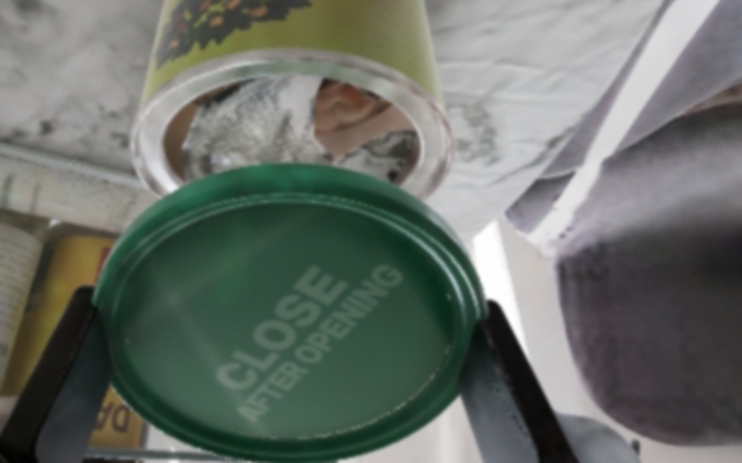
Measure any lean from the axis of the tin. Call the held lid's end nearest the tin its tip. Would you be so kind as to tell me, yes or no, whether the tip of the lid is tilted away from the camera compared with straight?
Yes
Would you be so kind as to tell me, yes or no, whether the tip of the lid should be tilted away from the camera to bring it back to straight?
No
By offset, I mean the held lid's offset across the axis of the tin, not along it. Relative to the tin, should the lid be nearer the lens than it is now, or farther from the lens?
Nearer
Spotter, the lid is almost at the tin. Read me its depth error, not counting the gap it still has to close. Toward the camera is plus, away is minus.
-3.9 mm
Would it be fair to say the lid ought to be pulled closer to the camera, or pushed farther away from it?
pulled
